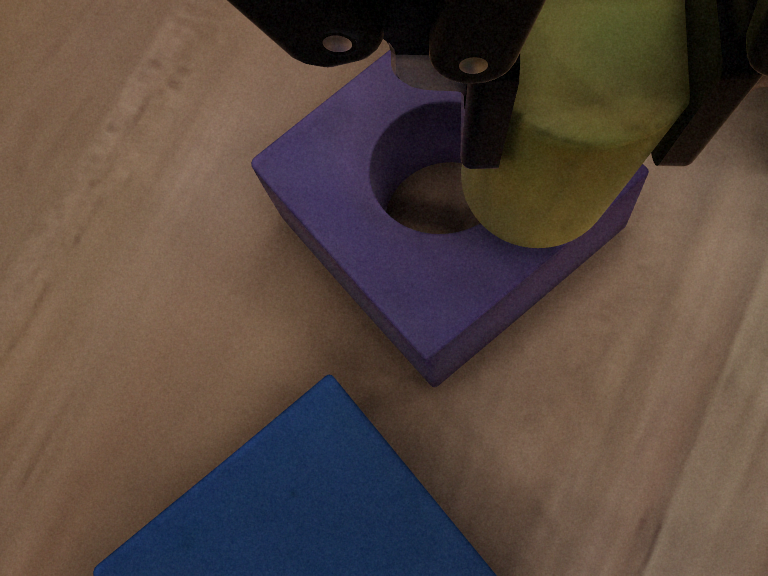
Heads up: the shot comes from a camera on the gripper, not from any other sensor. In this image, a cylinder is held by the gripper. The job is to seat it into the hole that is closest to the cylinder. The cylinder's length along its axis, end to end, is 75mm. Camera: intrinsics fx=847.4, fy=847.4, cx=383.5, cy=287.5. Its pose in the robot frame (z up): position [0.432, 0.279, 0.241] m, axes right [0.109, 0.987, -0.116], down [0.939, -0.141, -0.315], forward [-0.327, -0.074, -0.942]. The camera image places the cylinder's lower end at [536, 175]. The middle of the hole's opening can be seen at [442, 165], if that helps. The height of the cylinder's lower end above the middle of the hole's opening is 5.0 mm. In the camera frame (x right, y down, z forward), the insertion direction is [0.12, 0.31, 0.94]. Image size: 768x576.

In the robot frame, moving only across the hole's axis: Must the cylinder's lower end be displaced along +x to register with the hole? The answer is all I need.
No

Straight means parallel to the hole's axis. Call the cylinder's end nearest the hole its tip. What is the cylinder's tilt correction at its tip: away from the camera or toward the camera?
The tip needs 8.4° toward the camera.

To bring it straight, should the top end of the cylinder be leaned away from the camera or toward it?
Lean it 8.4 degrees away from the camera.

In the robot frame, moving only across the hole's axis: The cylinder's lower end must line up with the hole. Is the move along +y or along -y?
-y

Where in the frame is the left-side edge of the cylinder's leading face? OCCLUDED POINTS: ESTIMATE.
[460, 174]

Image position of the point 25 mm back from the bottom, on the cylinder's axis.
[551, 141]

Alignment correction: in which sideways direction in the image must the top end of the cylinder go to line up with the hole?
Left

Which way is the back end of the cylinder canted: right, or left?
It's canted right.

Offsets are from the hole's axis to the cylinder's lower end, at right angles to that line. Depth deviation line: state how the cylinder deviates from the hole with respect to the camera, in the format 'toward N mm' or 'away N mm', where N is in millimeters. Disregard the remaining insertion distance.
toward 6 mm

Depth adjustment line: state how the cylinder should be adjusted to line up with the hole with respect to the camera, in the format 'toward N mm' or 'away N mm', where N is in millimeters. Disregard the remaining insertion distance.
away 6 mm

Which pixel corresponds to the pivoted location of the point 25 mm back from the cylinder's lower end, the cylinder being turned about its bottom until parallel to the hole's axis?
[542, 126]

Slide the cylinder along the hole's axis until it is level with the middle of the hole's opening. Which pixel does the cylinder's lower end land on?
[535, 183]

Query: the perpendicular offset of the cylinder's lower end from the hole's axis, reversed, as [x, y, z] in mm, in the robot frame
[-9.2, -23.1, 0.0]

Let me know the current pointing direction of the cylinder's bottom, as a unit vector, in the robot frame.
[-0.16, -0.05, -0.99]

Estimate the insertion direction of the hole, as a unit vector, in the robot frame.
[0.00, 0.00, -1.00]
